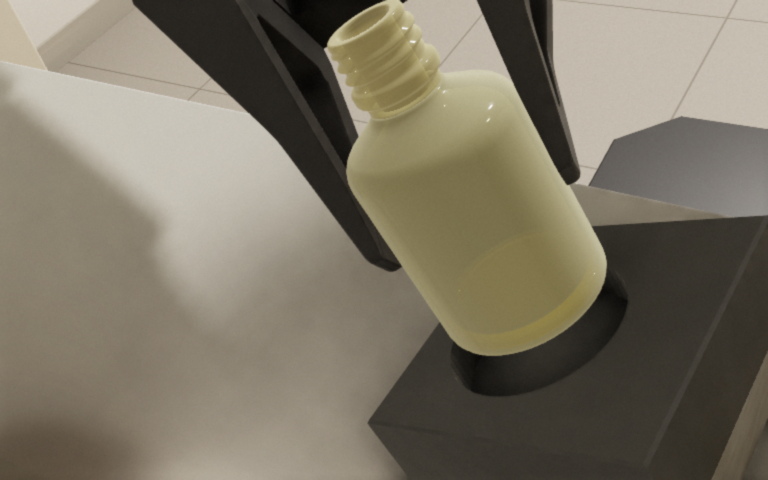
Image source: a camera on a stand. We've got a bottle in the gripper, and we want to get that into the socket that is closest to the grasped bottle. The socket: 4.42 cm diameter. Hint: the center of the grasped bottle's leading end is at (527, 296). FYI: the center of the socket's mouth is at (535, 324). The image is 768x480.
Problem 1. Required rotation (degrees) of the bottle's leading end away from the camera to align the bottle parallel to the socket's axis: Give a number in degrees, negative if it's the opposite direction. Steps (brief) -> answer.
If it were straight, the bottle would be seen about 57° from end-on
It's seen about 56° from end-on
Its tail end leans 57 - 56 = 1° toward the camera, so its leading end points away from the camera
=> -1

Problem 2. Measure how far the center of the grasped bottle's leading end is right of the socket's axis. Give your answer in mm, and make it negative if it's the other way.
1.8

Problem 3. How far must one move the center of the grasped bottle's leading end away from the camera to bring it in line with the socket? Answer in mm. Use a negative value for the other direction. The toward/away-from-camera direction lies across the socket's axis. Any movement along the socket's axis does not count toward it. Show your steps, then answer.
Leading end at (527, 296), socket at (535, 324)
Gap along the axis ≈ 6.0 mm
Pushed straight in, it lands at (538, 314)
Its miss has a component of 6.3 px away from the camera
Scale that way ≈ 2.46 px/mm
Offset = 6.3 / 2.46 = 2.6 mm
=> -2.6
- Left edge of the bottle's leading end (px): (454, 339)
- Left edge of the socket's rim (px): (452, 372)
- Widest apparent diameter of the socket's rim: 194 px
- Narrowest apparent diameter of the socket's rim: 111 px
